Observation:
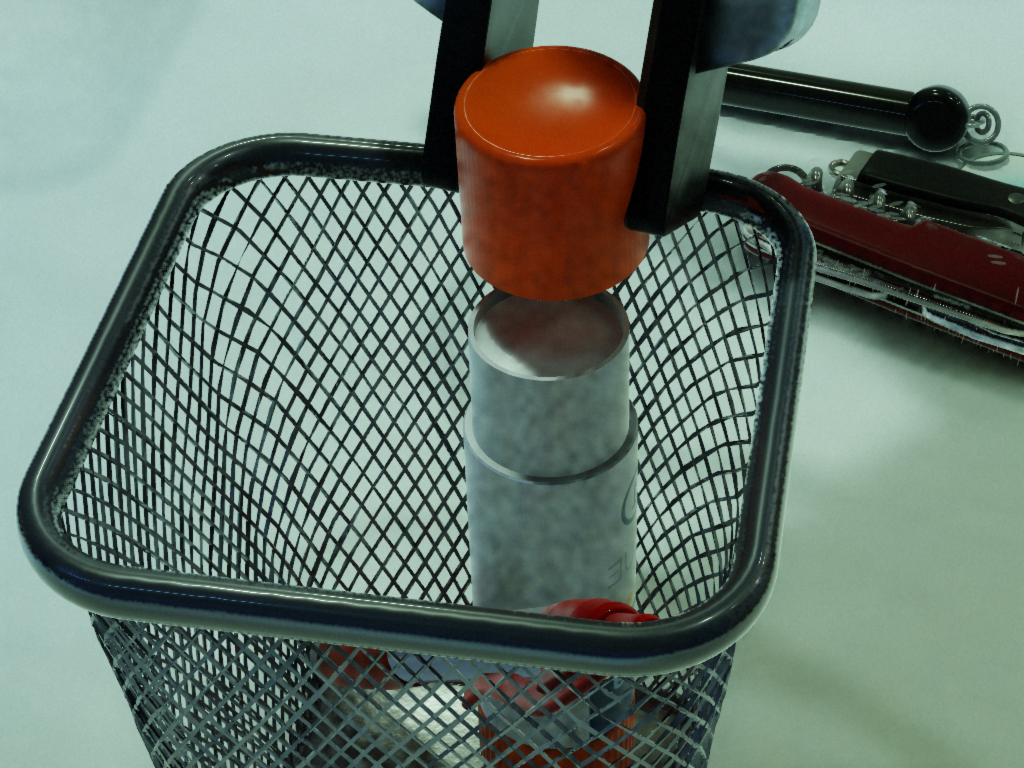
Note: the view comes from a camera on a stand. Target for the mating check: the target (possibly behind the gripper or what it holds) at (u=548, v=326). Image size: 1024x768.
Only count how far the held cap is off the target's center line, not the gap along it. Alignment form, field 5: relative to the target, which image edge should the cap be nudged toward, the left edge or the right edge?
Left edge
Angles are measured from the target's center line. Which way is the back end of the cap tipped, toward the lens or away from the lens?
Toward the lens
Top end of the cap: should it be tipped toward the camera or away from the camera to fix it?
away
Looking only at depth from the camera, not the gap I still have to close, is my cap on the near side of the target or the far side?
It's on the far side.
